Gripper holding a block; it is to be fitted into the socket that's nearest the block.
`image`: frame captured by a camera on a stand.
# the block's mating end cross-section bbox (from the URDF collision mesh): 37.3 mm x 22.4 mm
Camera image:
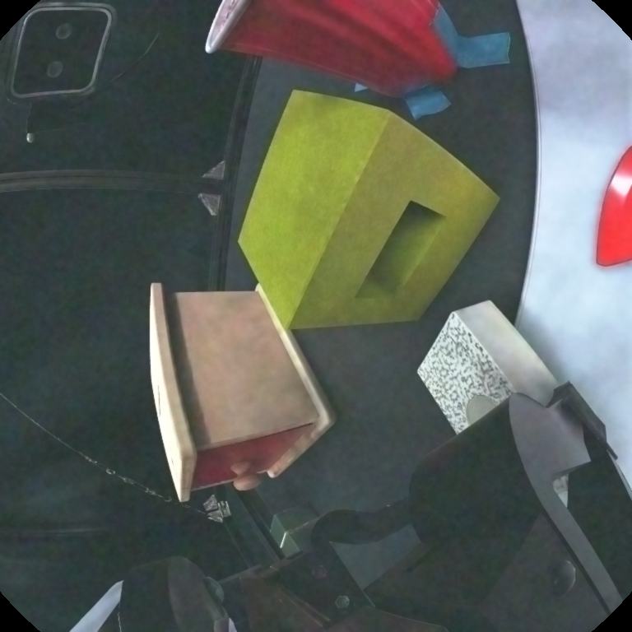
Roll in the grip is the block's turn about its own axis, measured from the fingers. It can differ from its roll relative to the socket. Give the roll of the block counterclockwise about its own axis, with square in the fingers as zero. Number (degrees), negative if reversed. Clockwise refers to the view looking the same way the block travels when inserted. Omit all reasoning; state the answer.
10.3

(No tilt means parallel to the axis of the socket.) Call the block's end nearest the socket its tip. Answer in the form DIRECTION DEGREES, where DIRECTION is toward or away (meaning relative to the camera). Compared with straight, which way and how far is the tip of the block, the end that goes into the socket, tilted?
away 4.3

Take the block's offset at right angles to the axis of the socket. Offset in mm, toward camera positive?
-29 mm

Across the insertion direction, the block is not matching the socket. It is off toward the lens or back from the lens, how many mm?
Back from the lens, 29 mm.

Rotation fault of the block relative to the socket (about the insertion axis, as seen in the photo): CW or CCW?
CCW

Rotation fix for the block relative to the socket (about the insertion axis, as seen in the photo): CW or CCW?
CW
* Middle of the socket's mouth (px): [402, 256]
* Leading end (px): [452, 336]
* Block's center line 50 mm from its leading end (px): [526, 439]
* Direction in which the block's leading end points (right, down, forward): [-0.38, -0.69, 0.62]
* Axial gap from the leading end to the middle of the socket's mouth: 25 mm
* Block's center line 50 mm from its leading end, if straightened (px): [530, 434]
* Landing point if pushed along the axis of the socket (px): [415, 296]
